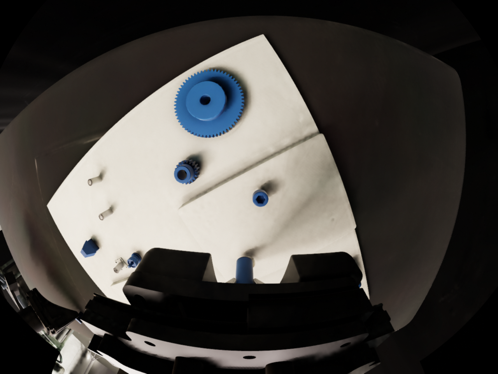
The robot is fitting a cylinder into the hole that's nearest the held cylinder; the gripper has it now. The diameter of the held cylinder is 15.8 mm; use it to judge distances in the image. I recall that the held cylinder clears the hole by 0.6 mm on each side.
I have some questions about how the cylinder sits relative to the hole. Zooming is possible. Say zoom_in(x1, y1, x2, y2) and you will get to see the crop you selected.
zoom_in(190, 230, 290, 330)
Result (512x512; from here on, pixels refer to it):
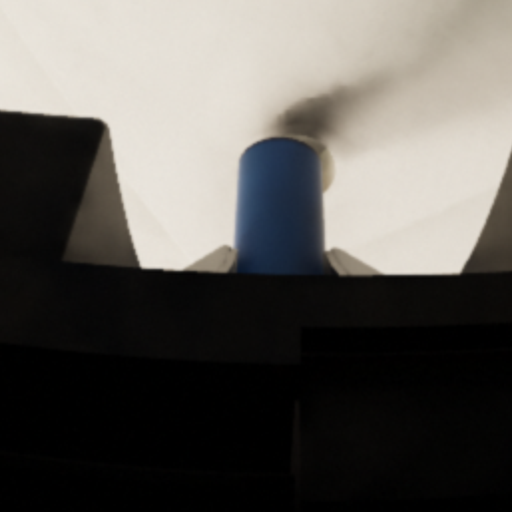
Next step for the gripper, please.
Swing the cylinder's rear end 7° closer to the camera, pivoting on its leading end. Move the cylinder 2 mm right and 6 mm farther from the camera. Then push it straight in.
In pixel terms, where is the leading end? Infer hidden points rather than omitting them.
(280, 165)
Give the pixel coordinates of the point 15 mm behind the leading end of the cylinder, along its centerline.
(279, 222)
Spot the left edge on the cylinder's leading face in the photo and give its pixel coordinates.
(238, 165)
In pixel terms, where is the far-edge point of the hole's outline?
(292, 203)
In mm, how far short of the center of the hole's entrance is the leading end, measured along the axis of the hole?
7 mm
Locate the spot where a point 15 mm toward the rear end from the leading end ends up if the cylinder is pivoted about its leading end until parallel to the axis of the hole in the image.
(280, 215)
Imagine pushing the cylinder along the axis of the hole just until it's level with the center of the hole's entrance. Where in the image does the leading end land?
(280, 144)
